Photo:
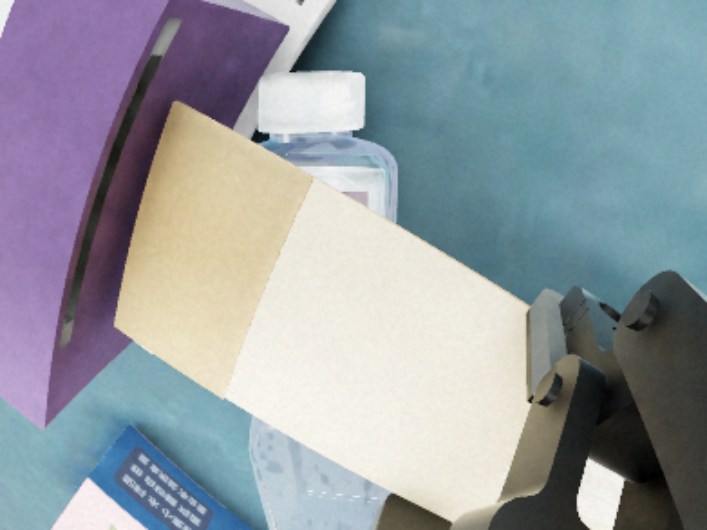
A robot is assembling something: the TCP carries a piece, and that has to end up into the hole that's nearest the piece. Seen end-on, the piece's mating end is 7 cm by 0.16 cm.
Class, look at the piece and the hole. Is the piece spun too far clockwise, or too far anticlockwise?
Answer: anticlockwise
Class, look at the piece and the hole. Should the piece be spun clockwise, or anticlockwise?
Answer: clockwise
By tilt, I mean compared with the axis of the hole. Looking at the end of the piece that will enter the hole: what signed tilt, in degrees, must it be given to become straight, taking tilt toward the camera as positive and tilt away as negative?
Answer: 5°
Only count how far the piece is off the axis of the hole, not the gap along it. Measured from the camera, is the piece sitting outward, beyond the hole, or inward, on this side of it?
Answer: Outward
